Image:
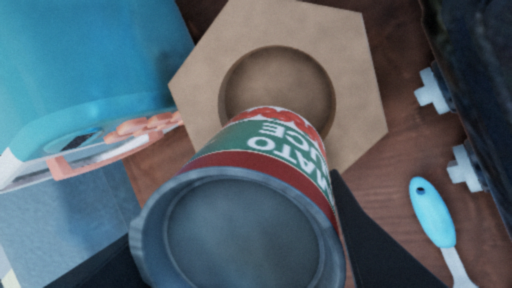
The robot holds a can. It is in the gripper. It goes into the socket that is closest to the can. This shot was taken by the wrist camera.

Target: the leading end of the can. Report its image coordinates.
(268, 160)
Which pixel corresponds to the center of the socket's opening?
(275, 107)
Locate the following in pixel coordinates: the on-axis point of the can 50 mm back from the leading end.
(253, 208)
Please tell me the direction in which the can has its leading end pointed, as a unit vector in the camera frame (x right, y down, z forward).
[0.17, -0.34, 0.93]
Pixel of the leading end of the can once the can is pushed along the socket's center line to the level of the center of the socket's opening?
(269, 156)
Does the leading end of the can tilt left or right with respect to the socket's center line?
Right
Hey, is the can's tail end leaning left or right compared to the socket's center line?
Left
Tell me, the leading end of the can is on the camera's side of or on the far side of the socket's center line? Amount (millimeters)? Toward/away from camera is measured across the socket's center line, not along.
Far side, 30 mm
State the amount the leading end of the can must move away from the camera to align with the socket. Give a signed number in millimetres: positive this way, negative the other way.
-30
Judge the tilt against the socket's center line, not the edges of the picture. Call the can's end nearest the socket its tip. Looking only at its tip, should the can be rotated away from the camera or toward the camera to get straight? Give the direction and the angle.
Away from the camera, 3°
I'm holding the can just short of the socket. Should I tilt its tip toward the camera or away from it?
Away from the camera.
